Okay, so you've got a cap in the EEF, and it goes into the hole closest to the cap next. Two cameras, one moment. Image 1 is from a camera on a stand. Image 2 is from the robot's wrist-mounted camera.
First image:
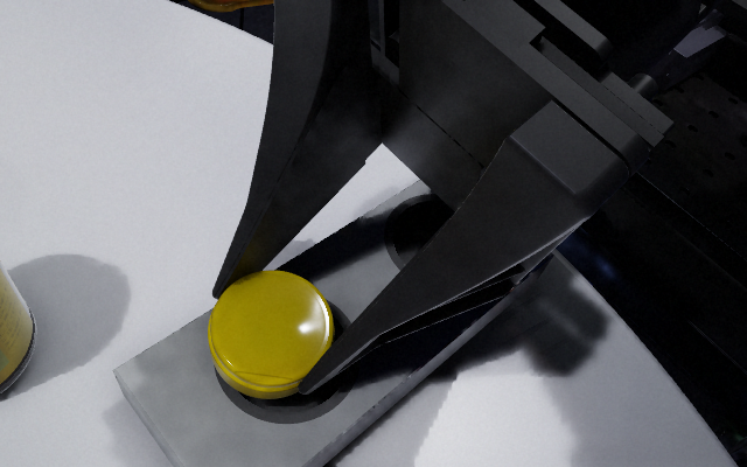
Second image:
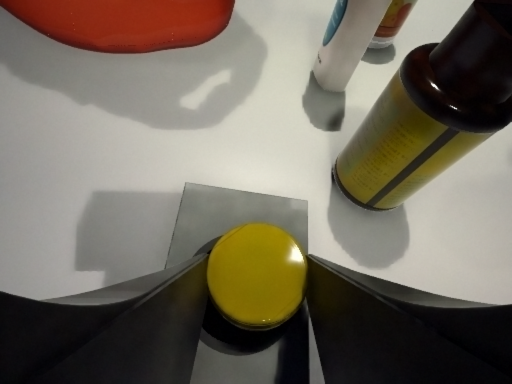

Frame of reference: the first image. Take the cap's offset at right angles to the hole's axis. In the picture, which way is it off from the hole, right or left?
left
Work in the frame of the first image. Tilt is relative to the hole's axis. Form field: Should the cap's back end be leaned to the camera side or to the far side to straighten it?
The back end should be leaned 7° to the far side.
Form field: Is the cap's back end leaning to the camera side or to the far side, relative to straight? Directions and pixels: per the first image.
The back end leans 7° to the camera side.
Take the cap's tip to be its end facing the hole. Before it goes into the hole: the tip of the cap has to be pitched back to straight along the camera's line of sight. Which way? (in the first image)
Toward the lens
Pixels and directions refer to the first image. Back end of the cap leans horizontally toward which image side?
Right
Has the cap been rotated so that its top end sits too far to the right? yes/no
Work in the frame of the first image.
yes
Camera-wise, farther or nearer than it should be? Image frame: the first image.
Farther
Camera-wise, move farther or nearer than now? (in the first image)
Nearer
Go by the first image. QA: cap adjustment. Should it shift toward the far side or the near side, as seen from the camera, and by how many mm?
Near side, 2.1 mm
